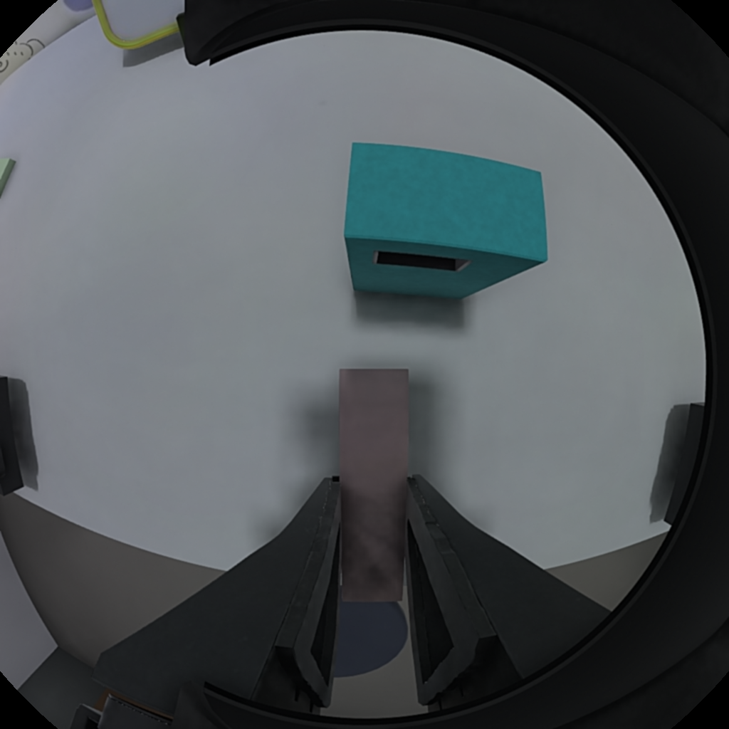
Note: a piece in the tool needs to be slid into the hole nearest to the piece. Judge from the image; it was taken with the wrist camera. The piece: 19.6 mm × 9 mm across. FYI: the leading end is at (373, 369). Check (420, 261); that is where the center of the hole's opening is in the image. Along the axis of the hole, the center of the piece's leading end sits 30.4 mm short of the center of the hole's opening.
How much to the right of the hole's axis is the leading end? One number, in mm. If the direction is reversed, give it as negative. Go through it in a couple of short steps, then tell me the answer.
Leading end at (373, 369), hole at (420, 261)
Gap along the axis ≈ 30.4 mm
Pushed straight in, it lands at (380, 268)
Its miss has a component of 39.8 px to the left
Scale that way ≈ 3.55 px/mm
Offset = 39.8 / 3.55 = 11.2 mm
So: -11.2
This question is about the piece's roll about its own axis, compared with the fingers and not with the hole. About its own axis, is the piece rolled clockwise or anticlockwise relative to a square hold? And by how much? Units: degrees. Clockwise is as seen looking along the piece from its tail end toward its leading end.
Anticlockwise, 1°
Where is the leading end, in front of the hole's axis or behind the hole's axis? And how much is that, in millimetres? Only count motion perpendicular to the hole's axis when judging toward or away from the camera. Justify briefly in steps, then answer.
Leading end at (373, 369), hole at (420, 261)
Gap along the axis ≈ 30.4 mm
Pushed straight in, it lands at (380, 268)
Its miss has a component of 9.0 px away from the viewer
Scale that way ≈ 0.86 px/mm
Offset = 9.0 / 0.86 = 10.5 mm
So: Behind, 10.5 mm
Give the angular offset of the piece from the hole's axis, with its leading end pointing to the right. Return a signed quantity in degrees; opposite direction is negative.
-4
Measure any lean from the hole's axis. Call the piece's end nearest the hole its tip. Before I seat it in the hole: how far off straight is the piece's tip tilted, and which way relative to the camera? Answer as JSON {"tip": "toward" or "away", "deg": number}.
{"tip": "away", "deg": 7}
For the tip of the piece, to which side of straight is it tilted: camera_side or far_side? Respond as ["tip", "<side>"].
["tip", "far_side"]
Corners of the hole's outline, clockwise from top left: (378, 251), (468, 260), (455, 271), (376, 263)
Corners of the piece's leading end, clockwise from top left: (339, 368), (408, 368), (404, 370), (341, 370)
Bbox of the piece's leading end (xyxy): [339, 368, 408, 370]
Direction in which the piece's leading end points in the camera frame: [0.00, -1.00, 0.07]
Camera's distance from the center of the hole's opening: 8.9 cm
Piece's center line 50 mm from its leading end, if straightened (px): (363, 520)
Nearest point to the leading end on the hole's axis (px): (413, 375)
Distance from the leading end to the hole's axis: 15.3 mm
